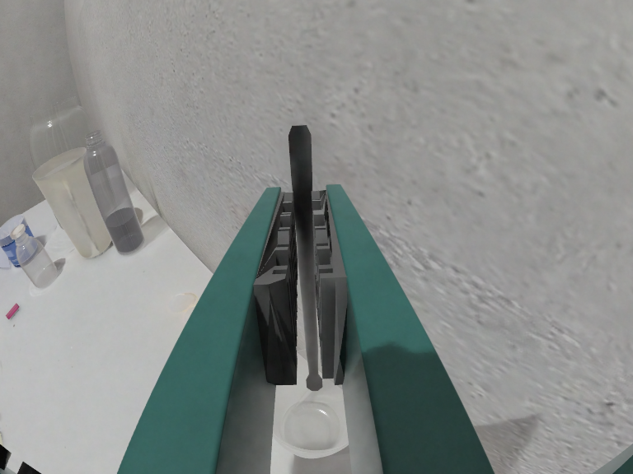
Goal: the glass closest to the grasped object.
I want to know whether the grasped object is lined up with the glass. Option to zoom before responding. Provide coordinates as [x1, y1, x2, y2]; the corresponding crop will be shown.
[210, 264, 420, 474]
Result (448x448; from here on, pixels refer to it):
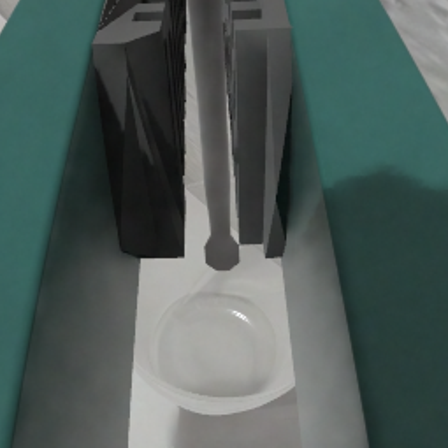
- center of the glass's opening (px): (225, 284)
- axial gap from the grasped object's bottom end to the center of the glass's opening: 13.0 mm
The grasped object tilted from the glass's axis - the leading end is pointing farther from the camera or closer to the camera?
closer
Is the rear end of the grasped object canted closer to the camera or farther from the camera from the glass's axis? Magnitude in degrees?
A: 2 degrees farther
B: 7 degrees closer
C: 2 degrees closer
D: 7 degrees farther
D
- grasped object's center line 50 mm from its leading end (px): (215, 157)
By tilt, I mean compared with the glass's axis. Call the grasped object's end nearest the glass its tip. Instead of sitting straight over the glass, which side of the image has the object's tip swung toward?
Right
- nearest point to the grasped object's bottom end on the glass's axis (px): (227, 269)
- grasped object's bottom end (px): (223, 269)
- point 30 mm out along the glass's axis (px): (230, 246)
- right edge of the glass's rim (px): (344, 290)
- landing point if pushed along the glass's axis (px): (221, 284)
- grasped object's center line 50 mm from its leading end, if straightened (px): (230, 184)
